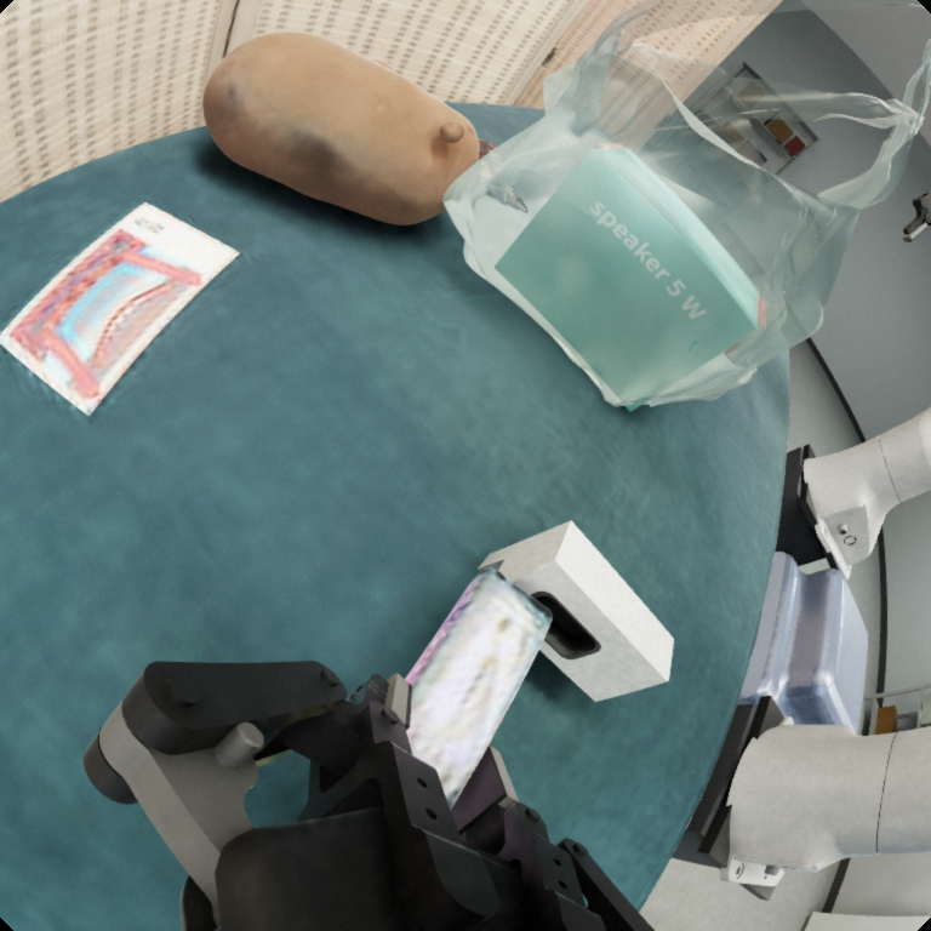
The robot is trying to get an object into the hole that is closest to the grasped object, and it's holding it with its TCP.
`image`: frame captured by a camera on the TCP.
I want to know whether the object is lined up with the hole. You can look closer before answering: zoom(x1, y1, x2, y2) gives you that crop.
zoom(270, 400, 700, 830)
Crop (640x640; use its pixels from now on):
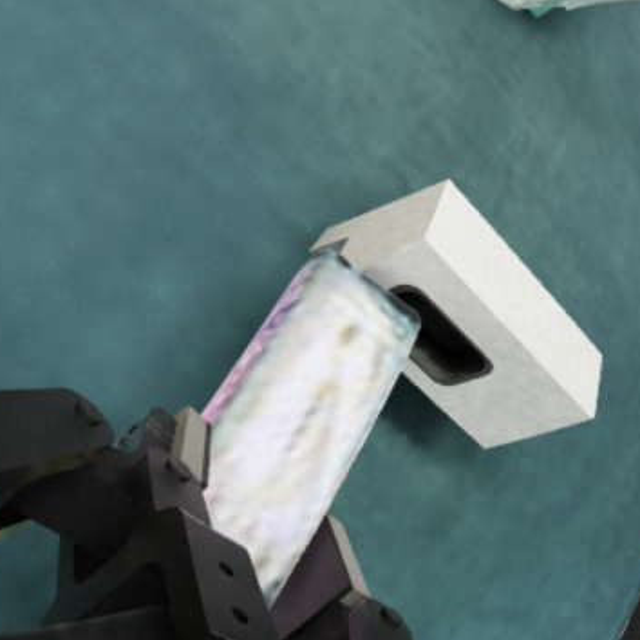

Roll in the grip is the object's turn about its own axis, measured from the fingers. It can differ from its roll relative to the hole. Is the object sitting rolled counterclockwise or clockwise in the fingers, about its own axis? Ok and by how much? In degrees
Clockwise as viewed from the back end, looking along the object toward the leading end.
Counterclockwise, 7 degrees

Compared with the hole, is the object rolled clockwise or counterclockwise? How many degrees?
Counterclockwise, 13 degrees

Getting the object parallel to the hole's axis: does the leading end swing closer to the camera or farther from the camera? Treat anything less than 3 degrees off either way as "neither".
neither

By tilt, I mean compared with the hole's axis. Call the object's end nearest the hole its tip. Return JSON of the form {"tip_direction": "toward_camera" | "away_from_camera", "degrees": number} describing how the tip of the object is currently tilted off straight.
{"tip_direction": "toward_camera", "degrees": 2}

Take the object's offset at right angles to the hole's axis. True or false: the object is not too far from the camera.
True

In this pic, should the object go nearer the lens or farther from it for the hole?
Farther

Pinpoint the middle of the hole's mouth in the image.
[428, 338]

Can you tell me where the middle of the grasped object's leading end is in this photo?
[363, 290]

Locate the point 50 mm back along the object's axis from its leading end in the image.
[287, 421]

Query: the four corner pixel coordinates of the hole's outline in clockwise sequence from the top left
[363, 308], [413, 286], [492, 366], [440, 384]

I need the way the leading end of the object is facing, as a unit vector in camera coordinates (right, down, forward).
[0.44, -0.47, 0.76]

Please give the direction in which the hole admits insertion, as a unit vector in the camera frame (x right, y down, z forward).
[0.41, -0.45, 0.79]

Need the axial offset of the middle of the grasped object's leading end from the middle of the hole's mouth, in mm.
1 mm

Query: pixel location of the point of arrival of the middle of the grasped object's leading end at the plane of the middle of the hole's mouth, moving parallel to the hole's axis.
[364, 287]

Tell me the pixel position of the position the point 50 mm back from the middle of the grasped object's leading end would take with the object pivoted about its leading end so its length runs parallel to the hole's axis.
[294, 420]
